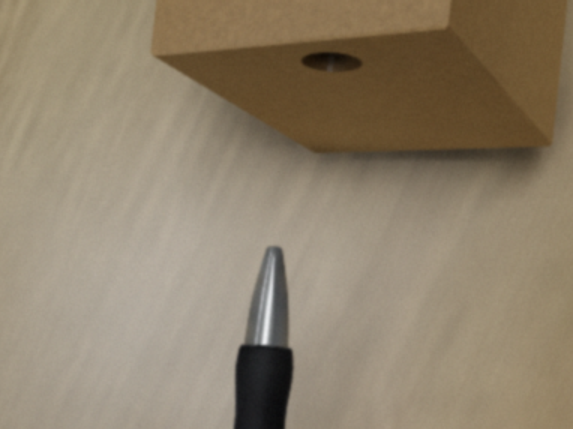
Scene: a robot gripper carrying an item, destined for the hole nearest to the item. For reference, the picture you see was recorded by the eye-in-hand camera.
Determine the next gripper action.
Swing the item's tail end 4 degrees closer to the camera, pivoting on its leading end. Move the item 6 mm right and 9 mm farther from the camera. Then slide it straight in.
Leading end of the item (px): (274, 246)
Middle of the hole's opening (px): (331, 62)
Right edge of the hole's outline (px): (362, 64)
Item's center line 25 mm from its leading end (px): (262, 388)
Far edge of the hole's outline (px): (330, 71)
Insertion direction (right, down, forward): [0.11, -0.99, 0.02]
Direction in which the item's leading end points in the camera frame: [0.08, -1.00, -0.05]
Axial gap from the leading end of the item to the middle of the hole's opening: 36 mm
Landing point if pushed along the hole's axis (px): (297, 43)
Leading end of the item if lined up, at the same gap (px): (310, 257)
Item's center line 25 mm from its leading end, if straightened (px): (258, 388)
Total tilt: 5 degrees
